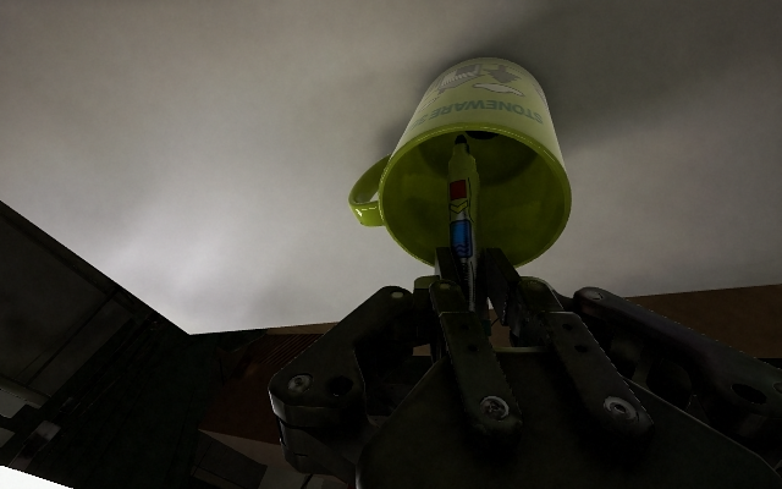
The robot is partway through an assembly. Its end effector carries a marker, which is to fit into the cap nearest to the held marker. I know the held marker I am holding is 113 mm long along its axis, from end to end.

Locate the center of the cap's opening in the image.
(480, 131)
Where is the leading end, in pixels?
(460, 135)
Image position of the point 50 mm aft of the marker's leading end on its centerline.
(464, 220)
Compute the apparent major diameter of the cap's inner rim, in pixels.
28 px
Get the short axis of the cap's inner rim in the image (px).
15 px
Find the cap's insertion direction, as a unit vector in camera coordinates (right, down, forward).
[0.26, -0.95, 0.16]
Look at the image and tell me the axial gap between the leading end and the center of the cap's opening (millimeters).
4.9 mm
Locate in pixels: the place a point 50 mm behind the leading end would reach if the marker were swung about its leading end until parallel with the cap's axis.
(439, 219)
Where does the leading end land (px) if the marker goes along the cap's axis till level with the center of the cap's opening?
(462, 127)
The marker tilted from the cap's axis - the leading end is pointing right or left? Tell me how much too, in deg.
left, 15.4 degrees
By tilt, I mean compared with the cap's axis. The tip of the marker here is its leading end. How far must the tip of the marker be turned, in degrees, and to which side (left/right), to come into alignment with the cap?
15.4 degrees, right
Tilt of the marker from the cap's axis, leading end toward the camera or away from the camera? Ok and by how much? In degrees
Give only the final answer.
away, 1.5 degrees
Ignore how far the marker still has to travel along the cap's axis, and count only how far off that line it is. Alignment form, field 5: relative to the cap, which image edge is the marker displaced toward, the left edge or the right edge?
Left edge
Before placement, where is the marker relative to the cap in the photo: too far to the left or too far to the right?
It's too far to the left.
